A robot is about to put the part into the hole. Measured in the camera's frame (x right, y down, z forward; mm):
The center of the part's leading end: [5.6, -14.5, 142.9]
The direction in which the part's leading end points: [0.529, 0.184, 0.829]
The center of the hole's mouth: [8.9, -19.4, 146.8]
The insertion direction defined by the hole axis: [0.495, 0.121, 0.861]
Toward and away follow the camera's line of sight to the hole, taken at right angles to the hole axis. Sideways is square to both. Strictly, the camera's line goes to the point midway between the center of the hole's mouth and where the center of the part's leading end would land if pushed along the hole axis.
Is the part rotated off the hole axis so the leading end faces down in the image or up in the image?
Down

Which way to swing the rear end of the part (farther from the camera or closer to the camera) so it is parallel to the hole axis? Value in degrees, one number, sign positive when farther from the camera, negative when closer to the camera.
-4

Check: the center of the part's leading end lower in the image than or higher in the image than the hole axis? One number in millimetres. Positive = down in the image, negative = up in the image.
5.3
